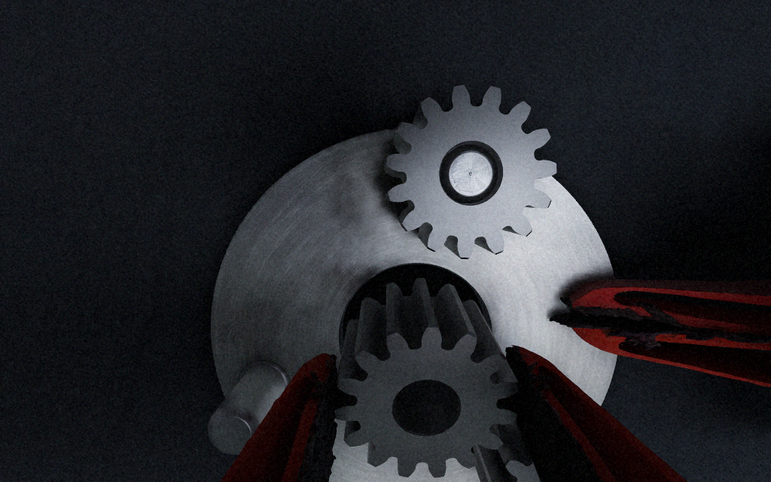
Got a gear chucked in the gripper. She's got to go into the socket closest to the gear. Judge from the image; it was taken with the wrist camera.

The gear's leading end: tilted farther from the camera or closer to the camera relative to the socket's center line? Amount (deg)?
10° closer
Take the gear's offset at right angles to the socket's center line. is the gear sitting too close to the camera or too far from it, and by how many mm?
too close to the camera, 4 mm
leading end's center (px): (416, 343)
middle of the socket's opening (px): (415, 338)
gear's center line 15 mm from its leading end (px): (421, 377)
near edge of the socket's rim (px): (400, 265)
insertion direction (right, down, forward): [0.00, -0.12, 0.99]
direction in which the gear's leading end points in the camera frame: [0.00, -0.29, 0.96]
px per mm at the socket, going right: 3.0
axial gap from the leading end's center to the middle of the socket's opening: 13 mm
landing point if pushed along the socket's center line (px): (413, 327)
